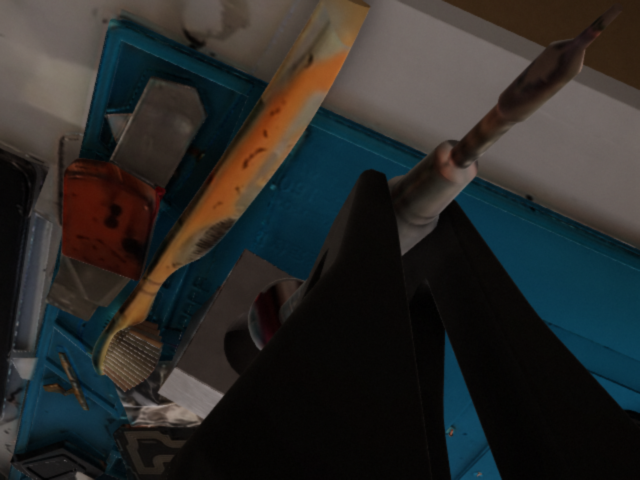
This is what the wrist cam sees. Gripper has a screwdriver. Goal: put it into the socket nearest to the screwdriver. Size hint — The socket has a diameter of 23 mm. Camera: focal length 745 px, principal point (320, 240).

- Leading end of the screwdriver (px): (286, 323)
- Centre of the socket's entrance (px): (260, 345)
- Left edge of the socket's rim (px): (223, 342)
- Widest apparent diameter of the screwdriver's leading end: 81 px
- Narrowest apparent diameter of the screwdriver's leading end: 76 px
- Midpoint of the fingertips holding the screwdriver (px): (395, 207)
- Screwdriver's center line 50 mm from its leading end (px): (354, 259)
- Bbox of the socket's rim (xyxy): [223, 309, 295, 381]
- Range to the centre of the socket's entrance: 23.7 cm
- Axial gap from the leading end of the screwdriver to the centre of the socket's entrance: 52.1 mm
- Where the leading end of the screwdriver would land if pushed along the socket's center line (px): (244, 360)
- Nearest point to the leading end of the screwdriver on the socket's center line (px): (305, 304)

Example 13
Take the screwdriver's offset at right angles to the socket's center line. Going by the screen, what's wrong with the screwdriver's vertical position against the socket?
It's low

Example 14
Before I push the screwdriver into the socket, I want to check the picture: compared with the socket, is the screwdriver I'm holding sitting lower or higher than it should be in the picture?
lower

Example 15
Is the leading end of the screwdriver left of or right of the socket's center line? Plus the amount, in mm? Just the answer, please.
Left, 4.9 mm

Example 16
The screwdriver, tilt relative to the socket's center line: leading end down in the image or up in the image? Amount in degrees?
Down, 1°
